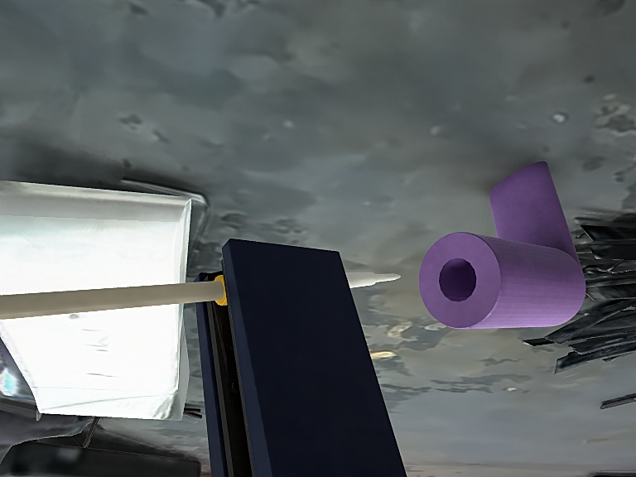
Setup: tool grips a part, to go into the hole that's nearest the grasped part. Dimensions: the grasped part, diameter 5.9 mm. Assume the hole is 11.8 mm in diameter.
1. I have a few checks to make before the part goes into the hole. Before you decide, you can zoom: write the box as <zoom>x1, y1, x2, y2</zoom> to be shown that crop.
<zoom>350, 180, 530, 360</zoom>
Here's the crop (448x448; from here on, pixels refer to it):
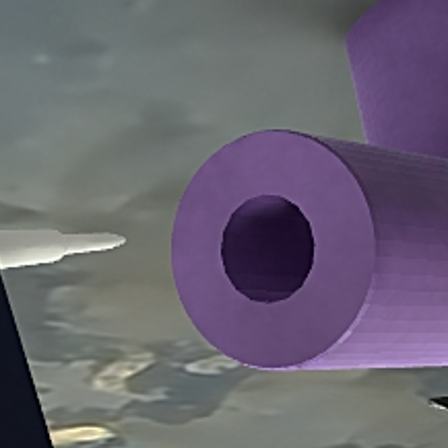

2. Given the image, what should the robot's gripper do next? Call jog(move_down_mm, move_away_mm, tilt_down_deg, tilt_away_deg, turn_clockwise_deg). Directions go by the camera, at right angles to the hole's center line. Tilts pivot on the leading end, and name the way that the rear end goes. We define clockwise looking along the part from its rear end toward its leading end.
jog(-0.2, -4.9, -6, -3, 0)

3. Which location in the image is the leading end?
(123, 239)

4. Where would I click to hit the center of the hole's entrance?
(266, 248)

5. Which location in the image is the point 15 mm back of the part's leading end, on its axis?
(16, 248)

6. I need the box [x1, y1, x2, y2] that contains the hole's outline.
[221, 194, 314, 302]

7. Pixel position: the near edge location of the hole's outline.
(314, 252)

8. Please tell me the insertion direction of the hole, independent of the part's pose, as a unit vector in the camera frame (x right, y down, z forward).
[0.74, 0.09, 0.66]

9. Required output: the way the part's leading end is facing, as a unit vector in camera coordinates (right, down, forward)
[0.78, -0.01, 0.63]

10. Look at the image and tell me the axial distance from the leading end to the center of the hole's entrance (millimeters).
18.3 mm

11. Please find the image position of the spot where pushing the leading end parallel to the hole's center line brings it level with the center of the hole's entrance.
(228, 247)

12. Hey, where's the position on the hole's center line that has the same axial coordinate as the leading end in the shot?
(161, 240)
